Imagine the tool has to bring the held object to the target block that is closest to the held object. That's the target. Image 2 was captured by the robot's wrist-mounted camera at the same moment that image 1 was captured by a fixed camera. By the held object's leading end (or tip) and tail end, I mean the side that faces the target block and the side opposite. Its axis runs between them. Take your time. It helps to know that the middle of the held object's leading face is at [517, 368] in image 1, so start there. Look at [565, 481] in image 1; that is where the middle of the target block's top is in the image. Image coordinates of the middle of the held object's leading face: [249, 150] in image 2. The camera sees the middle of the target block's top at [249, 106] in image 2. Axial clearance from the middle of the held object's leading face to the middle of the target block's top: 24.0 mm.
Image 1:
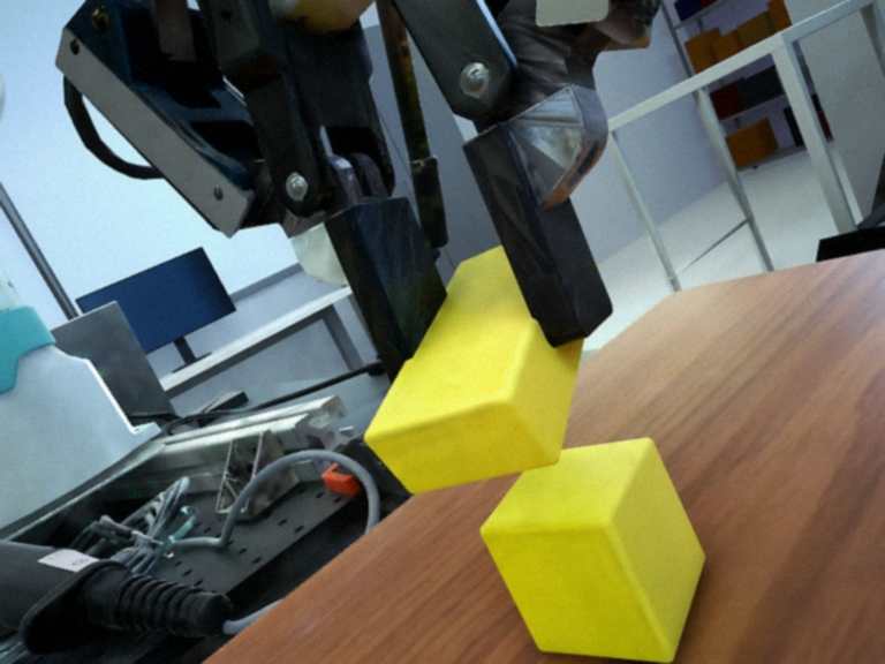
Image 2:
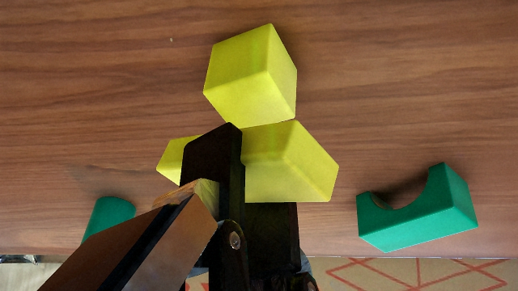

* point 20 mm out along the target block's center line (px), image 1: [523, 393]
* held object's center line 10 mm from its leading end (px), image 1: [492, 329]
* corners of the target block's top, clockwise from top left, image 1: [536, 450], [655, 432], [605, 524], [473, 531]
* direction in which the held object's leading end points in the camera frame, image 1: [0.52, 0.77, 0.37]
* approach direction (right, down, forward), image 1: [0.44, 0.89, 0.16]
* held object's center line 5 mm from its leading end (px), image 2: [245, 162]
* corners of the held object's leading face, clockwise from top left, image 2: [169, 138], [297, 117], [341, 165], [216, 174]
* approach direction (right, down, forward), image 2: [0.08, -0.79, 0.61]
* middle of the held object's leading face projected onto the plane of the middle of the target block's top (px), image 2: [255, 103]
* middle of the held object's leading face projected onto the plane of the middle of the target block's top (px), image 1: [567, 472]
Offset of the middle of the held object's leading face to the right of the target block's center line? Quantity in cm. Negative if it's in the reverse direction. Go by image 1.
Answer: 0.10
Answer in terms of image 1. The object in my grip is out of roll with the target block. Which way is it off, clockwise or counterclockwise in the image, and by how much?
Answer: Counterclockwise, by 9°.
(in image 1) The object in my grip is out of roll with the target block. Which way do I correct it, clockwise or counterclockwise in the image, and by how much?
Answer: Clockwise, by 9°.
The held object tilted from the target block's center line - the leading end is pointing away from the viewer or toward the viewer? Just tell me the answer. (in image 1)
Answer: away
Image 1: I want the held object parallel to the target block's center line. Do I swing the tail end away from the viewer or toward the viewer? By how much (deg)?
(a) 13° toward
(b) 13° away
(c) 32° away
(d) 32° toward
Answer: b
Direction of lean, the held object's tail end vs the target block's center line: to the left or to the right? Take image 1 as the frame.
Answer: left
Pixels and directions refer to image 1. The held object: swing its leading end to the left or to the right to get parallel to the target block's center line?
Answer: left
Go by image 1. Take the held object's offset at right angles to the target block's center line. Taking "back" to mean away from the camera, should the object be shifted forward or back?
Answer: forward
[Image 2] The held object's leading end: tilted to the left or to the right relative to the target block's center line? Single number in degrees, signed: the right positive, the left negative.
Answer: 11
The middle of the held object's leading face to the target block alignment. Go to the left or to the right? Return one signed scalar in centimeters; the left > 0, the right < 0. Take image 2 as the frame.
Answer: 0.21
